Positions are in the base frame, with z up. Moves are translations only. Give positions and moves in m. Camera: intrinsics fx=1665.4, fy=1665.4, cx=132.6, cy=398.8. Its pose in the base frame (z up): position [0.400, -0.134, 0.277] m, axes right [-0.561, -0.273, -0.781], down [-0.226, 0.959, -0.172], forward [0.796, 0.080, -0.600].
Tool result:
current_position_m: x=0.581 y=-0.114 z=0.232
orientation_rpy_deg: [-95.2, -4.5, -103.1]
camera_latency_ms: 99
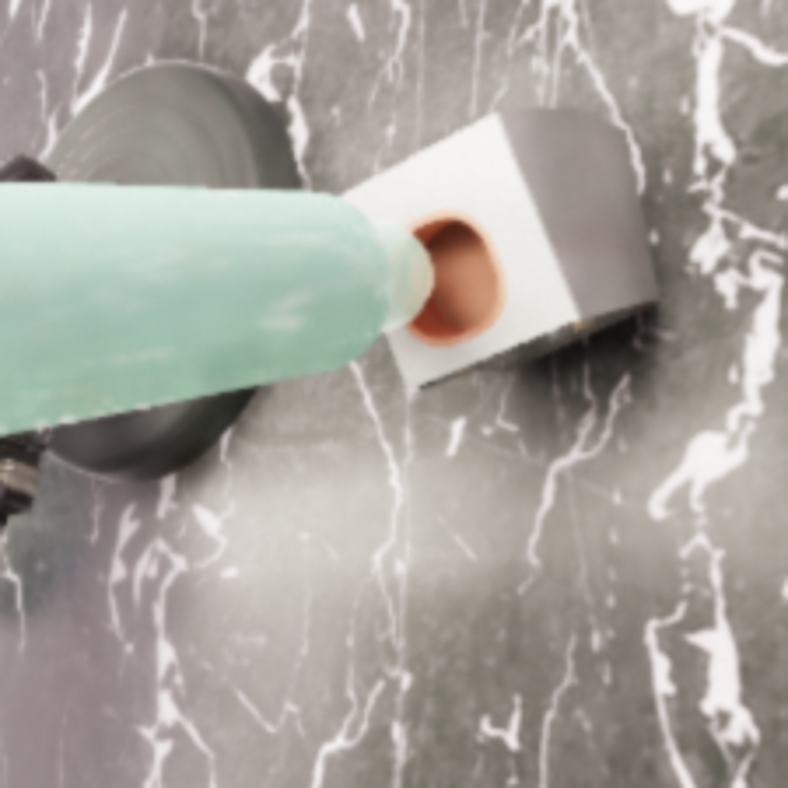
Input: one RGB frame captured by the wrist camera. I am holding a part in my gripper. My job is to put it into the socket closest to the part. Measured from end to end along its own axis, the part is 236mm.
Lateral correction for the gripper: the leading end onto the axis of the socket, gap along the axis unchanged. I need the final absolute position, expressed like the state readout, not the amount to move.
x=0.572 y=-0.115 z=0.230
